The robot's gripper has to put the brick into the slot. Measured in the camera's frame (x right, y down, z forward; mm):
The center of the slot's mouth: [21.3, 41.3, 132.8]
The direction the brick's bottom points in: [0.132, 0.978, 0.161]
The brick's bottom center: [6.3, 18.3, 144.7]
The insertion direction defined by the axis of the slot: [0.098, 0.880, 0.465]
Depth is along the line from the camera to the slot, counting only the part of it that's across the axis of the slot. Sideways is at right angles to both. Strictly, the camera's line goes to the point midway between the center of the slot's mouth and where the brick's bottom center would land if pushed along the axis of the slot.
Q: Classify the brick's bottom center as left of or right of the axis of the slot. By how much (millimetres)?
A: 14.5 mm left
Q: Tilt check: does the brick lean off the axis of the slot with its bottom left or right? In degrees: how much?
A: 3° right
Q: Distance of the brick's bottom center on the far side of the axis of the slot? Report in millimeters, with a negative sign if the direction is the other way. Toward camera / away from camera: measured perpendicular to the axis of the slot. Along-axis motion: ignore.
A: 20.7
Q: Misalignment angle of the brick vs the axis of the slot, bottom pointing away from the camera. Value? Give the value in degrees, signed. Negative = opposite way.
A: -18
